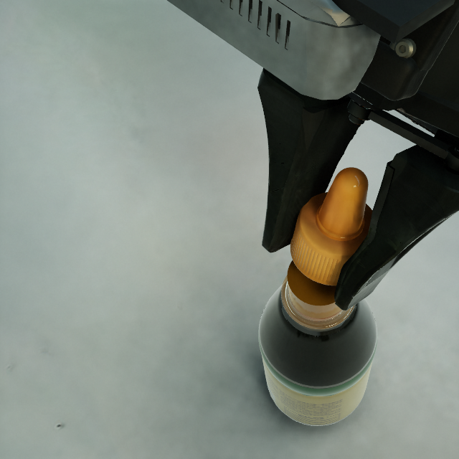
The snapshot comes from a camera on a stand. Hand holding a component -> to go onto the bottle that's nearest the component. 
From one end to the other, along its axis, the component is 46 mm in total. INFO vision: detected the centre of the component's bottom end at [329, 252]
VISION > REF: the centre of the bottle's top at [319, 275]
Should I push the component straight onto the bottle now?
Not yet. Swing the component's top 8 deg to the left and 11 deg nearer to the camera, pivoting on its lower end. Move the component 3.7 mm to the left and 5.5 mm nearer to the camera. Then slide it straight on.
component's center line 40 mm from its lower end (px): [350, 186]
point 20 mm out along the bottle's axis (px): [319, 254]
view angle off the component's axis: 36 deg
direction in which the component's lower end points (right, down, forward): [-0.07, 0.59, 0.80]
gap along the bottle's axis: 10.7 mm
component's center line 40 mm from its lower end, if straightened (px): [332, 202]
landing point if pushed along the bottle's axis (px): [329, 263]
